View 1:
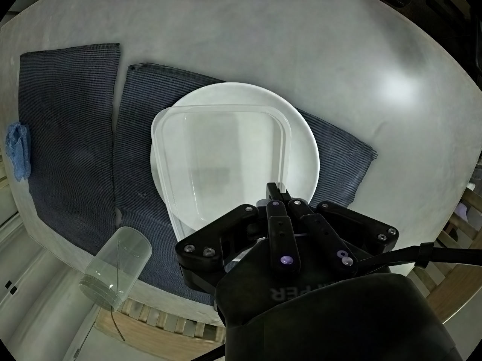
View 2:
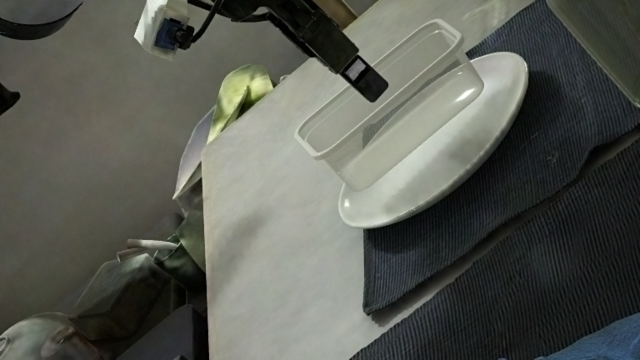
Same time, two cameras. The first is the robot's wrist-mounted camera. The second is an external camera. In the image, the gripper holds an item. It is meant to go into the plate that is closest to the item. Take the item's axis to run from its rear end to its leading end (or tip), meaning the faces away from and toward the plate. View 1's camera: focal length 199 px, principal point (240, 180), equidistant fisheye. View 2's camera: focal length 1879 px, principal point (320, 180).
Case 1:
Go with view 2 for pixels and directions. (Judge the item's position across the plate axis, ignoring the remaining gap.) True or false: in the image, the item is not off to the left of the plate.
False

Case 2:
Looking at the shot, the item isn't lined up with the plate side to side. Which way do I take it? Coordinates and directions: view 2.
Right

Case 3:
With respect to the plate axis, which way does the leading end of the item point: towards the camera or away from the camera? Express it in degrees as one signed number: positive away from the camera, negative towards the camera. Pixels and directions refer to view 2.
-1.1

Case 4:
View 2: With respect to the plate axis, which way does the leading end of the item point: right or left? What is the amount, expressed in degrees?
left, 4.7 degrees
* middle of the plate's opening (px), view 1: (231, 175)
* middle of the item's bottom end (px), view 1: (230, 174)
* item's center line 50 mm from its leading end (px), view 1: (222, 204)
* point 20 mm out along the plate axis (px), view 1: (228, 183)
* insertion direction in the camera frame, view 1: [0.09, -0.43, 0.90]
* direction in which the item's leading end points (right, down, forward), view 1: [0.08, -0.50, 0.86]
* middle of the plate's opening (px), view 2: (431, 137)
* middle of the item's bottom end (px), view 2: (412, 131)
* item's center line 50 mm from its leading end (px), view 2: (376, 85)
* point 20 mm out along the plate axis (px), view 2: (416, 120)
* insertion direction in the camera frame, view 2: [0.65, 0.67, 0.35]
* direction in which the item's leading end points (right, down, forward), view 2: [0.59, 0.73, 0.33]
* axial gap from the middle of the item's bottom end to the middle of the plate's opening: 14.7 mm
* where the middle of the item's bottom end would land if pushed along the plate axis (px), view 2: (423, 143)
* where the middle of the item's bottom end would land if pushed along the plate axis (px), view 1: (232, 168)

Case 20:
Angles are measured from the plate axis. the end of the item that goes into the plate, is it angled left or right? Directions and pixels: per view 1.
left

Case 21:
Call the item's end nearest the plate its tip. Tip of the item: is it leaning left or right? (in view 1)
Left.
